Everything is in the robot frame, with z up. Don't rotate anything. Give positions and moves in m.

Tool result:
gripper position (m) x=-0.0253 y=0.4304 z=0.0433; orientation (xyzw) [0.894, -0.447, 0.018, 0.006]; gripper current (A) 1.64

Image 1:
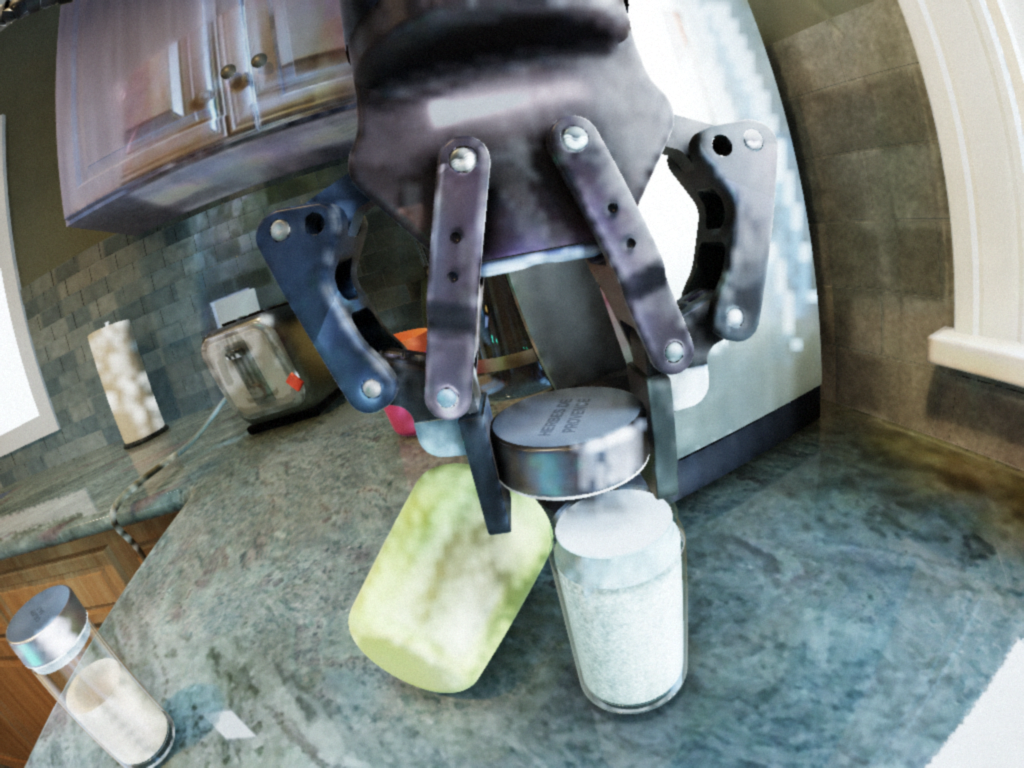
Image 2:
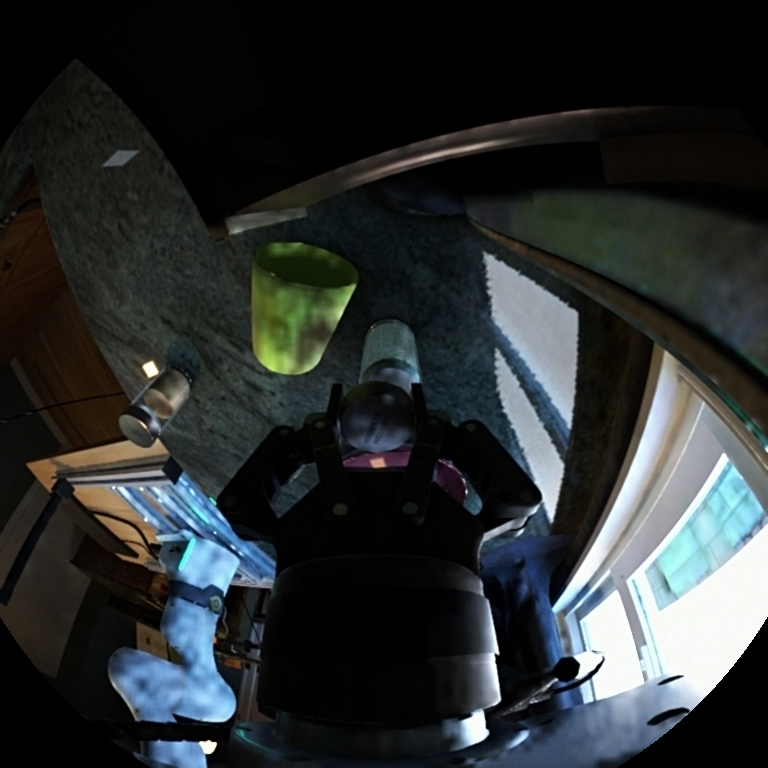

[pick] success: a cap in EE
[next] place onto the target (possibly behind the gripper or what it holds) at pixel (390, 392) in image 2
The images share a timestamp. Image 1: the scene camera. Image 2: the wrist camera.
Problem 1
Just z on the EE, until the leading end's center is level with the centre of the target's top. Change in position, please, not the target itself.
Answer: x=0.0000 y=0.0000 z=-0.0224
